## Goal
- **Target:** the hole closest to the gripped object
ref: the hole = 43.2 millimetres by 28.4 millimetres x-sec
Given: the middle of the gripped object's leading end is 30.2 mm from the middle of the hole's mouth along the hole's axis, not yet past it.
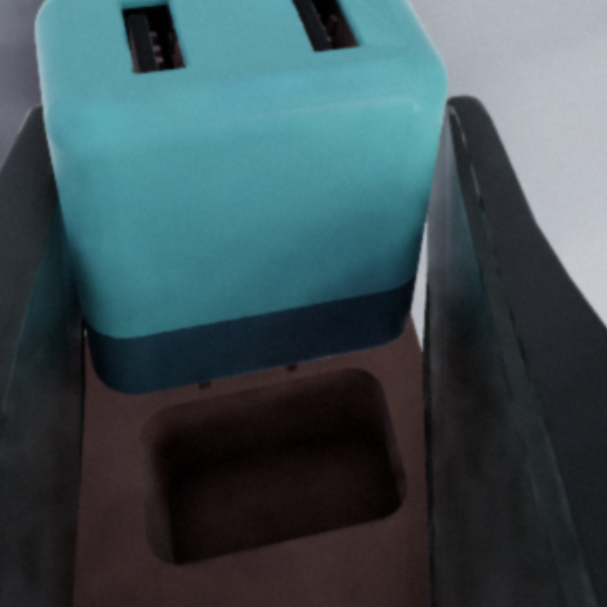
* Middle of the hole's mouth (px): (270, 460)
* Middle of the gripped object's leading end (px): (245, 369)
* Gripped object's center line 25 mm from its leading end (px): (243, 255)
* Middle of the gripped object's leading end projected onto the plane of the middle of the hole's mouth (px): (270, 459)
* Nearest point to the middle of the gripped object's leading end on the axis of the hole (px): (245, 370)
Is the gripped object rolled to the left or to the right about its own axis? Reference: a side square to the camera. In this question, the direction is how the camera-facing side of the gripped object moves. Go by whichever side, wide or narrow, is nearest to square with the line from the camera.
Right
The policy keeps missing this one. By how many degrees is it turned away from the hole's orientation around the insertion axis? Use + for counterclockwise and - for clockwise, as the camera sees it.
4°
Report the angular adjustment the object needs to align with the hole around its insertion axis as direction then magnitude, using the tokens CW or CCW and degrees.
CW 4
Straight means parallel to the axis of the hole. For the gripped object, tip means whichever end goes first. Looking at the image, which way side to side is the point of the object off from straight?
Left
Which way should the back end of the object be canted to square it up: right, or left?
It should be canted left.
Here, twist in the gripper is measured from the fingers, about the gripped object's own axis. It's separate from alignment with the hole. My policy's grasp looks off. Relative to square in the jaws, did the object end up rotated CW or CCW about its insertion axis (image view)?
CCW
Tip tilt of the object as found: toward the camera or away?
As found, the tip is tilted 3° toward the camera.
